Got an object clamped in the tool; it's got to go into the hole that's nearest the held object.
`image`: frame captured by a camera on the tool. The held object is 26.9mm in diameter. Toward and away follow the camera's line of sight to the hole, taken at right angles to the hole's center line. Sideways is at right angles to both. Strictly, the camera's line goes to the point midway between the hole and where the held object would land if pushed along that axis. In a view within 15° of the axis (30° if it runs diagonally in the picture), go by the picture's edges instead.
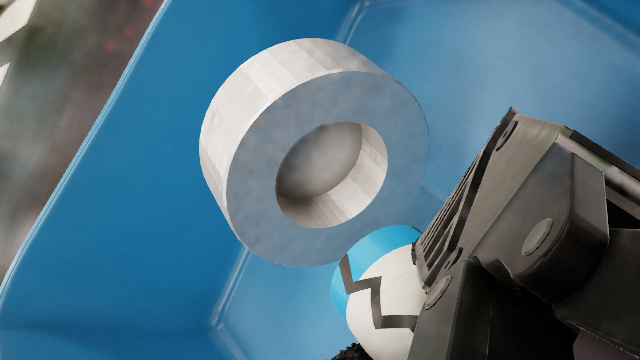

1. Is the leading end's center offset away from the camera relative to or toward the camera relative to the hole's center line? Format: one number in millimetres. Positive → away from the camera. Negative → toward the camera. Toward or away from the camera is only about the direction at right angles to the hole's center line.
6.5
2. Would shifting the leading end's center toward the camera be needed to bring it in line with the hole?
yes
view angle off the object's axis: 50 degrees
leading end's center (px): (381, 273)
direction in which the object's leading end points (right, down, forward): [-0.43, -0.47, 0.77]
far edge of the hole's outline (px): (361, 211)
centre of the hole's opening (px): (333, 176)
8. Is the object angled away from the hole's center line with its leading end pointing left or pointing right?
left
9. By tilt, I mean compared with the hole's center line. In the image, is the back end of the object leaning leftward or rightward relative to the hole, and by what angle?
Rightward, 2°
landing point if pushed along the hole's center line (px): (327, 205)
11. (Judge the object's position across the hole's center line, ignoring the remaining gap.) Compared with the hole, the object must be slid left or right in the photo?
Right
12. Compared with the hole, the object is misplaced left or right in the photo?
Left
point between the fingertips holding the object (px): (413, 296)
